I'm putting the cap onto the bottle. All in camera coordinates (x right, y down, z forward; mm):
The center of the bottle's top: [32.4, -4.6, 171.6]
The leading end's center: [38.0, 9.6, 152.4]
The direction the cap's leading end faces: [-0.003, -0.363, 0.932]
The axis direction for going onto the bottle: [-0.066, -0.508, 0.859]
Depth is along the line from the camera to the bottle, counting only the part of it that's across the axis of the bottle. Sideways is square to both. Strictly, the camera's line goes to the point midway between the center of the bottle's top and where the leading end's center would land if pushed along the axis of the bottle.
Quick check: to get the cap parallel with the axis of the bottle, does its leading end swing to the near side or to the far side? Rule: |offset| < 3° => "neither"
Near side
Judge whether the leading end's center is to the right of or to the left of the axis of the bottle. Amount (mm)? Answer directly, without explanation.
2.4 mm right
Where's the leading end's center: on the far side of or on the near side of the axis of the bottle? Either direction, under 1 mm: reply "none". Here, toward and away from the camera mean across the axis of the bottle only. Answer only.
Far side
